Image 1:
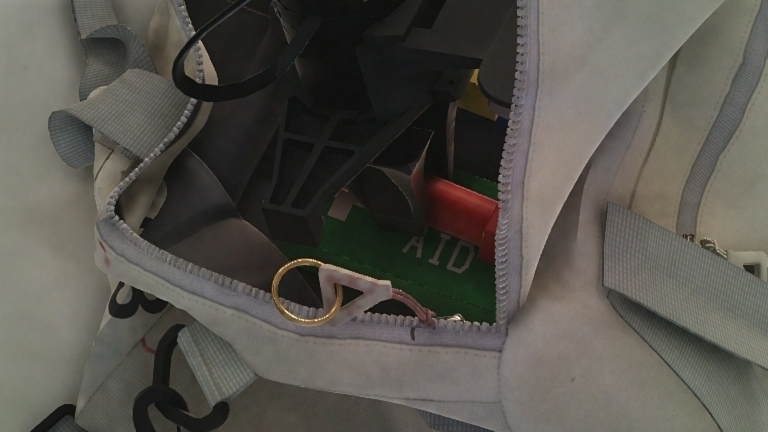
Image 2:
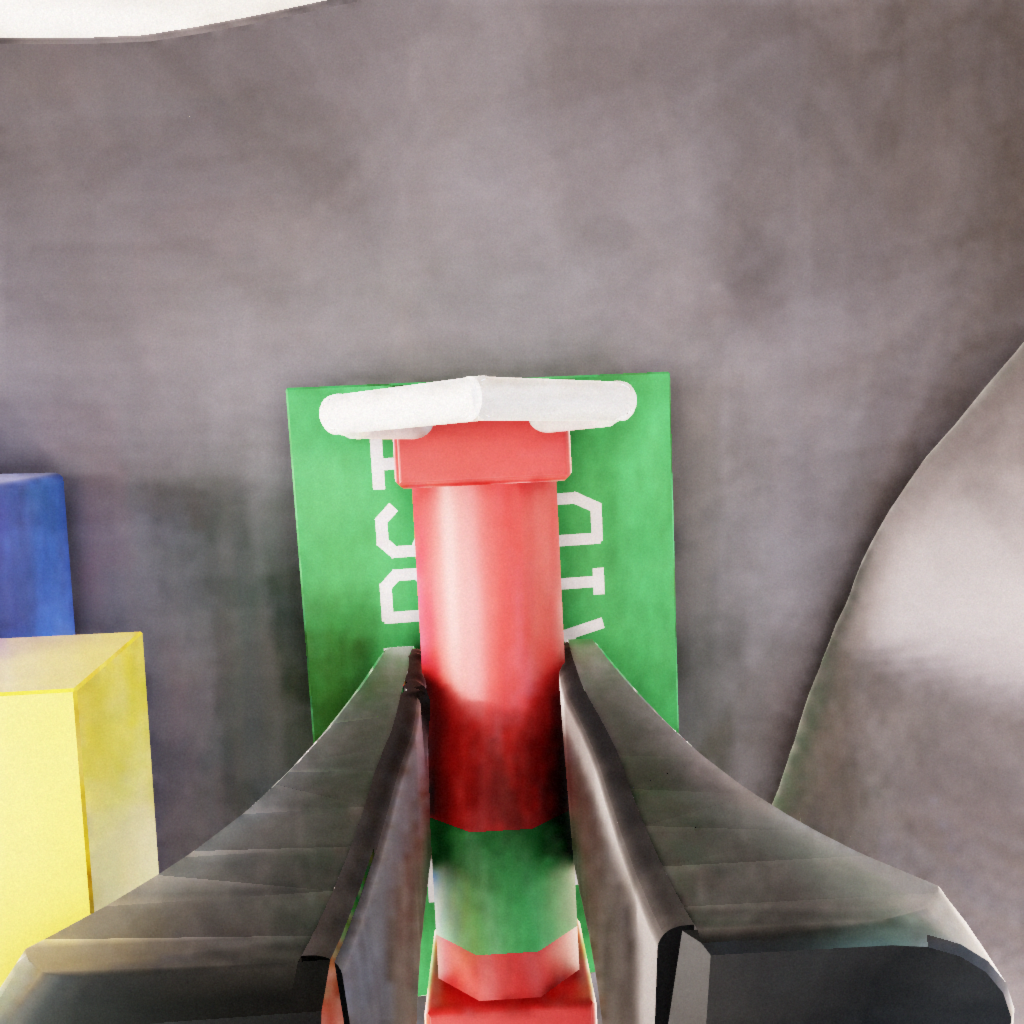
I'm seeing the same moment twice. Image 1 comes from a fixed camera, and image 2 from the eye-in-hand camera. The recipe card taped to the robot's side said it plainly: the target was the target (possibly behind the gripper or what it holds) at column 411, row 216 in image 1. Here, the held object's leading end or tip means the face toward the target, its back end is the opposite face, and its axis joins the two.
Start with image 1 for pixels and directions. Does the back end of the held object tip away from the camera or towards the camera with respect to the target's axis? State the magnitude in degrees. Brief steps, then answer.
Leading end at (413, 209)
10 mm back along its center line: (416, 195)
If it were straight, that would be at (413, 197)
The difference has a component of 1.4 px away from the camera
At about 2.08 px/mm, that's 1.4 / 2.08 = 0.7 mm
Its back end leans asin(0.7 / 10) = 4° that way, so its leading end points towards the camera
=> away, 4°

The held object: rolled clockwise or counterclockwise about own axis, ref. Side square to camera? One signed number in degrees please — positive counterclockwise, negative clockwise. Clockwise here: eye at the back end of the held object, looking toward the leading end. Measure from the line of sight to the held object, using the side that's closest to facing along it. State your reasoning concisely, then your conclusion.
Across its leading end, its midline runs from (316, 168) to (512, 249)
Square to the camera, that would run from (308, 187) to (519, 230)
So it's rolled about 13° clockwise
=> -13

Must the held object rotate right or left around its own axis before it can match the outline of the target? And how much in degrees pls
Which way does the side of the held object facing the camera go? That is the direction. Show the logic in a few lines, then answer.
Across its leading end, its midline runs from (316, 168) to (512, 249)
Matched to the target, that would run from (315, 169) to (513, 249)
So it's rolled about 0°
=> 0°

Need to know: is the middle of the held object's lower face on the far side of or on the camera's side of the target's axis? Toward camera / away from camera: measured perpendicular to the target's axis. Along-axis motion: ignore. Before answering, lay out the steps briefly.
Image 1: leading end at (413, 209), target at (411, 216)
Image 2: leading end at (496, 702), target at (499, 695)
Let g be the gap along the axis, d the offset away from image 1's camera, and s the offset to the right in image 1
s ≈ 1.1 mm
In image 1 it looks 3.1 mm out along the axis: 0.5 g + 0.87 d = 3.1
In image 2 it looks -0.8 mm across the axis (right is positive): -0.99 d - 0.11 s = -0.8
Solving: g = 5.0 mm, d = 0.7 mm
=> far side
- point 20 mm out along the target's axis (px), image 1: (411, 192)
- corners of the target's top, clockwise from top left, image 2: (282, 385), (672, 368), (687, 963), (331, 1011)
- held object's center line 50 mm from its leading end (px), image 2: (500, 846)
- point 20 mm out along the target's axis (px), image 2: (517, 744)
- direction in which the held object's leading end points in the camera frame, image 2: [-0.03, -0.04, 1.00]
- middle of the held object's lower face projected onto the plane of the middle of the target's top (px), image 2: (492, 691)
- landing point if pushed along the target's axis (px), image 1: (413, 214)

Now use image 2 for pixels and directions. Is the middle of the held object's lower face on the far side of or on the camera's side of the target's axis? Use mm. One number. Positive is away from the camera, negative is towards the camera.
-1.0
